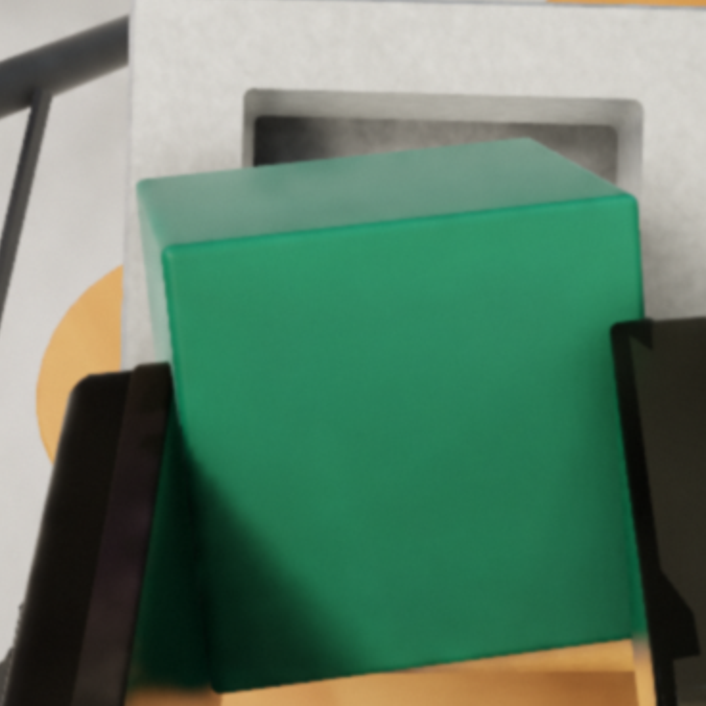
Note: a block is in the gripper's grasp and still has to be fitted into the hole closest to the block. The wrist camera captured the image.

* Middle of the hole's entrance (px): [438, 290]
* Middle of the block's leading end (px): [353, 349]
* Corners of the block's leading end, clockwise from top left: [134, 178], [534, 135], [559, 509], [177, 558]
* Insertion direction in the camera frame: [0.01, -0.02, 1.00]
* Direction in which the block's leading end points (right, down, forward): [-0.14, -0.24, 0.96]
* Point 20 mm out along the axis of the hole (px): [448, 278]
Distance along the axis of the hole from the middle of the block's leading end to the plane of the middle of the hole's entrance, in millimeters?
Can't tell exactly when looking along the axis: about 0 to 17 mm. A look from the side would settle it.
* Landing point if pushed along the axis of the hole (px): [353, 350]
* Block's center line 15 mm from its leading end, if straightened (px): [352, 346]
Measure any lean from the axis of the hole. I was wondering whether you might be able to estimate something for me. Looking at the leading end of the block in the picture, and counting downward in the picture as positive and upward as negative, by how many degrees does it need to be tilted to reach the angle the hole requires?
+12.8°
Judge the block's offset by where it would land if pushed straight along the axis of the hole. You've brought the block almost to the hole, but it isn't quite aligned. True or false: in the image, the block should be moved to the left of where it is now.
False
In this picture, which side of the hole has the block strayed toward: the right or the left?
It has strayed toward the left.
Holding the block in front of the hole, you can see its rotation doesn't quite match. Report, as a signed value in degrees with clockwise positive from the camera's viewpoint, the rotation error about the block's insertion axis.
-7.6 degrees
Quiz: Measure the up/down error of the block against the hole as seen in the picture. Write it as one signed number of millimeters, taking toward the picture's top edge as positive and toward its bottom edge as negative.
-5 mm
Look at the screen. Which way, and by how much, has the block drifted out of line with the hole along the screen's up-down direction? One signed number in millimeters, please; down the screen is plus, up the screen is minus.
+5 mm
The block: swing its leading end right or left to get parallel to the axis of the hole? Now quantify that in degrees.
8.4° right
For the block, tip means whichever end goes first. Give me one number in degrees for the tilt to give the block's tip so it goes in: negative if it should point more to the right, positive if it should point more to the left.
-8.4°
